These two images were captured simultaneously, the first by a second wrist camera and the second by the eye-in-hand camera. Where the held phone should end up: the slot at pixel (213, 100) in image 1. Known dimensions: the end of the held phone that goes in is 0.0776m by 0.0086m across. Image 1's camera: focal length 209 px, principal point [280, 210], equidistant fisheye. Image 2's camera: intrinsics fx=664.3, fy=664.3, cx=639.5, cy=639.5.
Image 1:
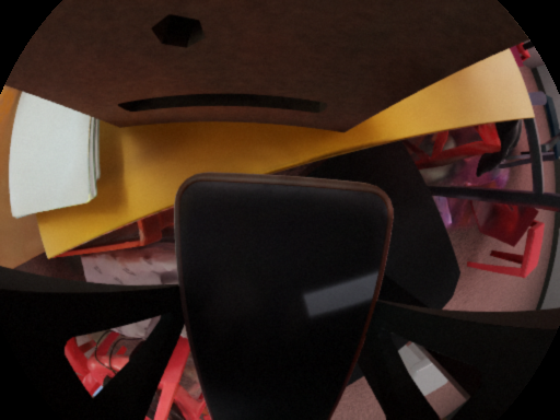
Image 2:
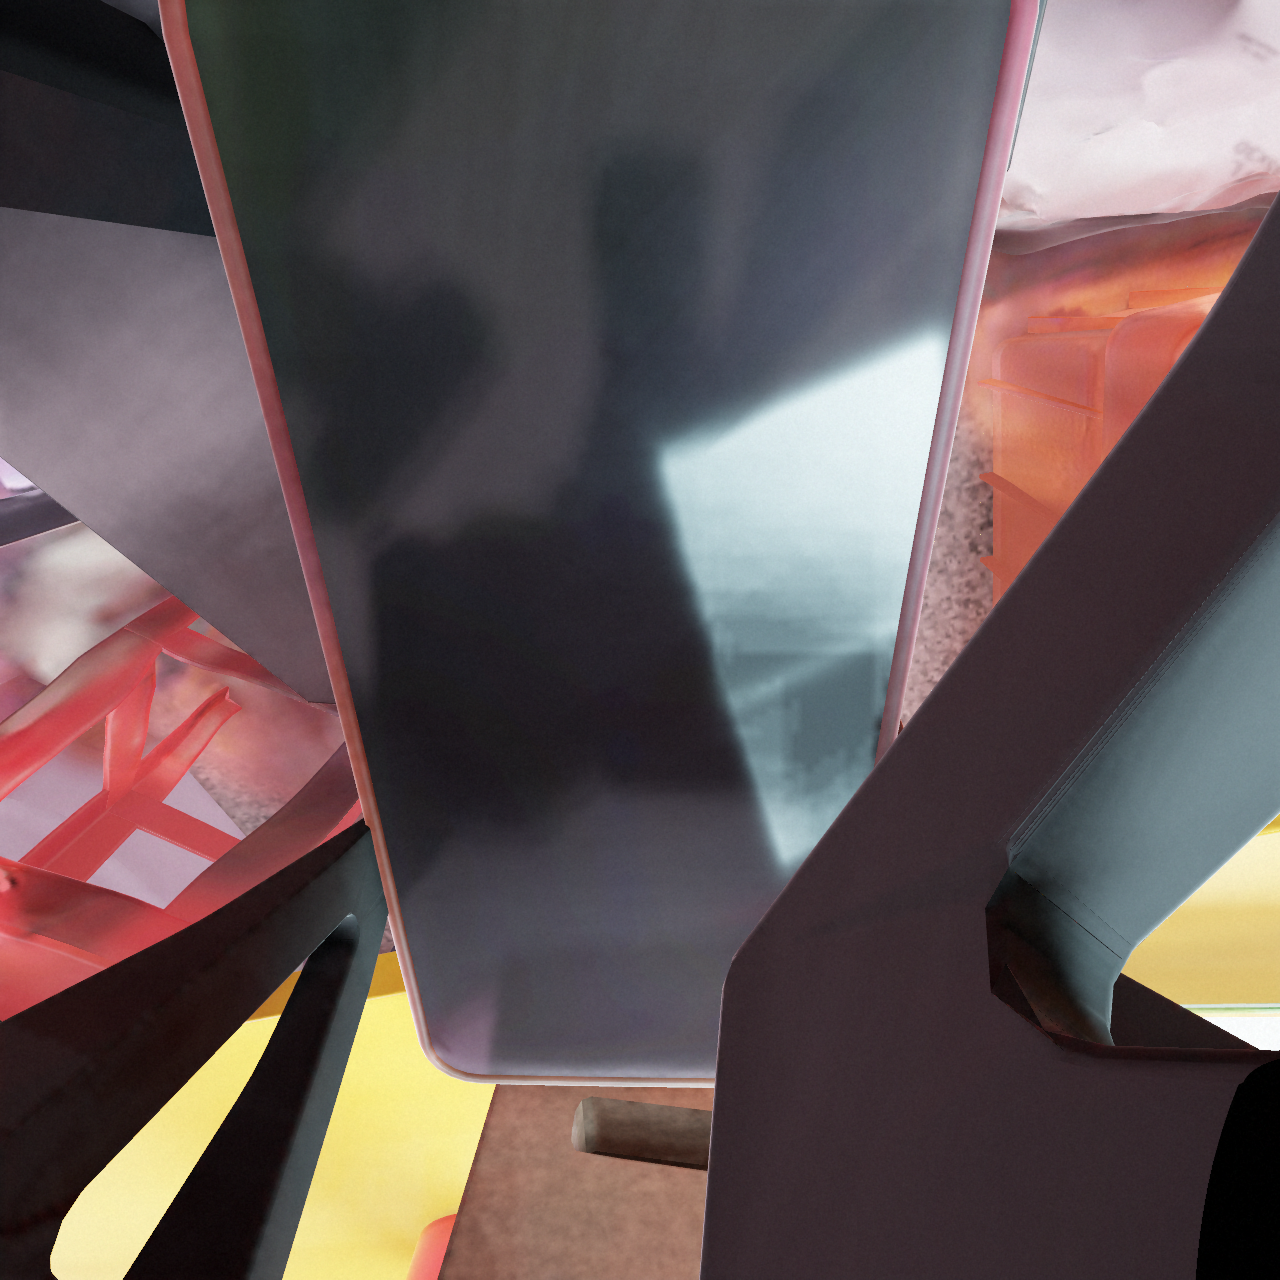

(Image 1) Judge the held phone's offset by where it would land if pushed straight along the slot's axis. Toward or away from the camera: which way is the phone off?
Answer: Toward the camera
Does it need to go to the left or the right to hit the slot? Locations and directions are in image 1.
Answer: left
